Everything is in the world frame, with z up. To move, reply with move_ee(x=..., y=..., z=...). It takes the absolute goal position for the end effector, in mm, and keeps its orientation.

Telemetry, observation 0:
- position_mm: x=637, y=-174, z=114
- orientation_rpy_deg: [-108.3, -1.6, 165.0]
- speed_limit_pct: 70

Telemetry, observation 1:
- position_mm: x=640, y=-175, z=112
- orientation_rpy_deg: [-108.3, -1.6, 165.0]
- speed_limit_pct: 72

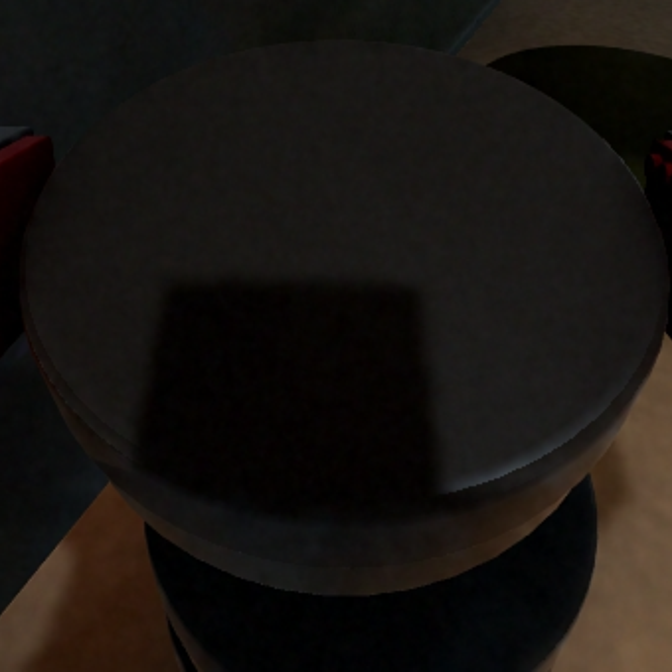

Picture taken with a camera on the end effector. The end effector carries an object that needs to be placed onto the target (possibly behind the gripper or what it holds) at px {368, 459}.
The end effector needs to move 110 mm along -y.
move_ee(x=640, y=-285, z=112)

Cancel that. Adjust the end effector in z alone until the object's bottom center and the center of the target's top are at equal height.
move_ee(x=640, y=-175, z=78)
